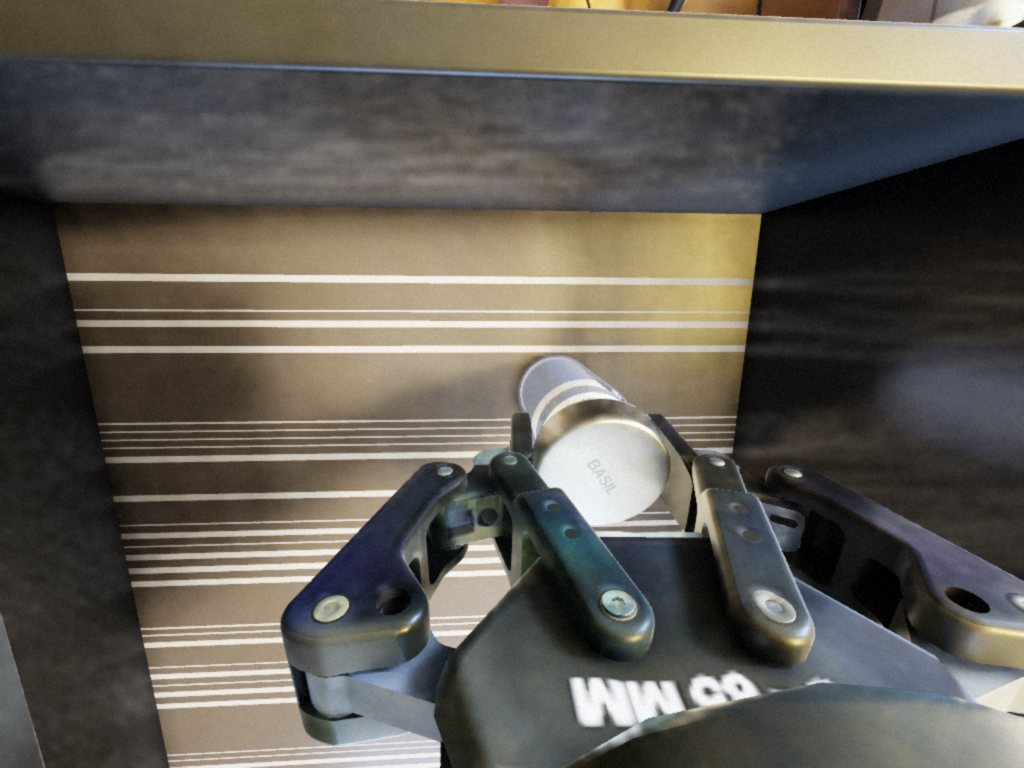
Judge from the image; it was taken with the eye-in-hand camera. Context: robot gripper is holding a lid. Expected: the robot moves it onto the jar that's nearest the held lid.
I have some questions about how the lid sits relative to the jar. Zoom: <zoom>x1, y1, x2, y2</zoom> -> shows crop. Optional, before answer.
<zoom>470, 340, 690, 560</zoom>
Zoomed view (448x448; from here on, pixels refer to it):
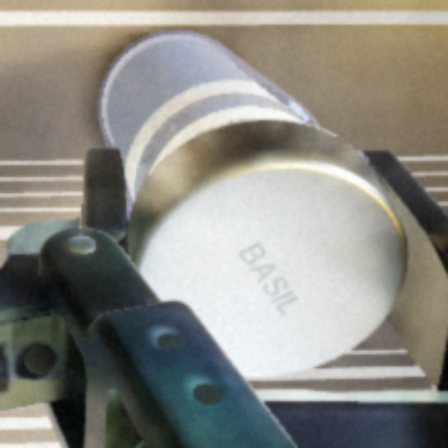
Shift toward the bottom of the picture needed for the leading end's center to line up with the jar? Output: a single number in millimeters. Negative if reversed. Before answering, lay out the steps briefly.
Leading end at [254, 228], jar at [230, 187]
Gap along the axis ≈ 24.2 mm
Pushed straight on, it lands at [225, 184]
Its miss has a component of 3.3 px toward the top of the picture
Scale that way ≈ 4.7 px/mm
Offset = 3.3 / 4.7 = 0.7 mm
=> 0.7
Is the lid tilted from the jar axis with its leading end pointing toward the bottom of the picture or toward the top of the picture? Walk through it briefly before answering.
Leading end at [254, 228]
10 mm back along its center line: [266, 264]
If it were straight, that would be at [270, 250]
The difference has a component of 14.8 px toward the bottom of the picture
At about 5.69 px/mm, that's 14.8 / 5.69 = 2.6 mm
Its back end leans asin(2.6 / 10) = 15° that way, so its leading end points toward the top of the picture
=> Up
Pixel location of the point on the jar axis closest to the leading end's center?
[261, 231]
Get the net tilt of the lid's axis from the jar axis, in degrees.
15°
